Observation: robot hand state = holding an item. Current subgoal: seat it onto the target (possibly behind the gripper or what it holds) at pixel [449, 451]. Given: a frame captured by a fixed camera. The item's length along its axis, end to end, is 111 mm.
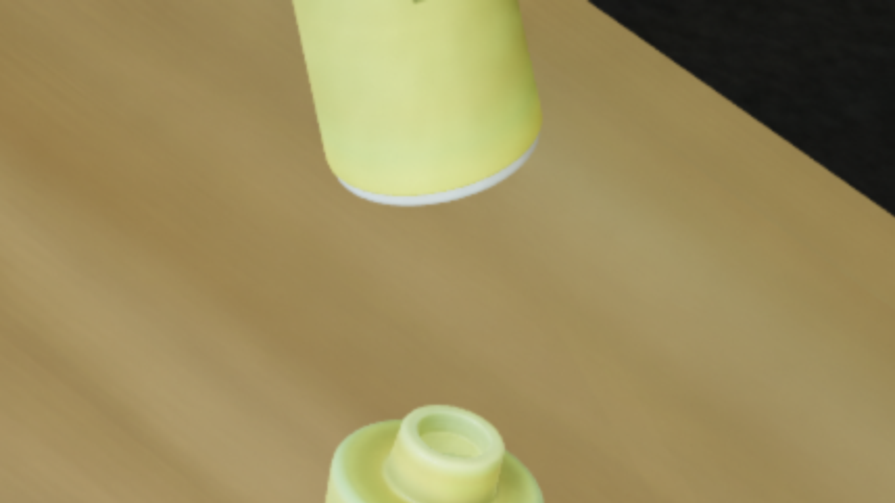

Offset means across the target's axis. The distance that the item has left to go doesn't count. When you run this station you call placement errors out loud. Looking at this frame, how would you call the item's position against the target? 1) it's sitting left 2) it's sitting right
1
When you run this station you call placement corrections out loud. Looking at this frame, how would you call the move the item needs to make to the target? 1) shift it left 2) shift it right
2
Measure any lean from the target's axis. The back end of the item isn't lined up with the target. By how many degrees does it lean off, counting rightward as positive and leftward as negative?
-24°
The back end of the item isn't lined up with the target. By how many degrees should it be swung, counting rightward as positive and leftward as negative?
+24°
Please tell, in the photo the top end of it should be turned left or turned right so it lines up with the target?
right
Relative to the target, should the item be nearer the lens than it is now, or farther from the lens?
Nearer
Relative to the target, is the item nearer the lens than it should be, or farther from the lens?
Farther
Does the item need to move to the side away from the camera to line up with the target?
No
